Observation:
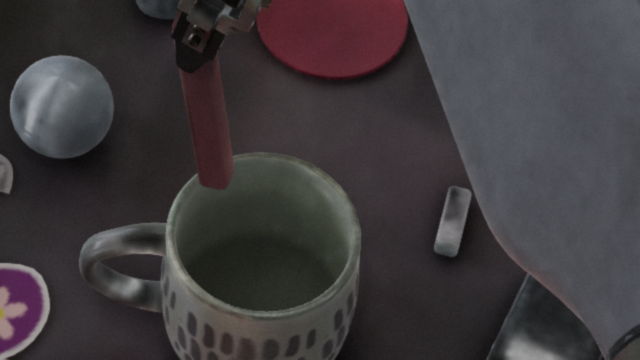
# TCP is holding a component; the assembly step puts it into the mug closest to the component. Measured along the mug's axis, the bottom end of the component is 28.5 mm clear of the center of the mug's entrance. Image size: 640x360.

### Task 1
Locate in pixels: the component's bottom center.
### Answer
[216, 174]
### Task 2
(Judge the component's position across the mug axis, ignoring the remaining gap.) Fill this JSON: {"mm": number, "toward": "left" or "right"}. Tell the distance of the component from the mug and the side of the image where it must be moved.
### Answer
{"mm": 24.8, "toward": "right"}
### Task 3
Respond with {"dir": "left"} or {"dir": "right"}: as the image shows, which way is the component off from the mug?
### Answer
{"dir": "left"}
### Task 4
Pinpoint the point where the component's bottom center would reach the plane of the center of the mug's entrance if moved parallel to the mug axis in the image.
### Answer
[215, 206]
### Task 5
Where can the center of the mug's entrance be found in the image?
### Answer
[264, 232]
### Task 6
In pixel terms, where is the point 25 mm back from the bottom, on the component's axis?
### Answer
[211, 143]
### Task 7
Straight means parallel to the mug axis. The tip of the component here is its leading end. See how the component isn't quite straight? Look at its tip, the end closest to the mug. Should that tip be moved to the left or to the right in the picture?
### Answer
Left
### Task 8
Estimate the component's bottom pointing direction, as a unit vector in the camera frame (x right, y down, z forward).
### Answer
[0.05, 0.58, 0.81]
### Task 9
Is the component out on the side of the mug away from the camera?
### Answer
Yes
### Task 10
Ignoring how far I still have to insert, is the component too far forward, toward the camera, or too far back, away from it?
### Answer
It's too far back.
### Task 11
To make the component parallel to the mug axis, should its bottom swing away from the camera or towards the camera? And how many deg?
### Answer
2° away
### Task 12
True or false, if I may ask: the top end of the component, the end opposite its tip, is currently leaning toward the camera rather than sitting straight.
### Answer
False
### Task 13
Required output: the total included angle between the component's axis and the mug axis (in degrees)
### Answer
8
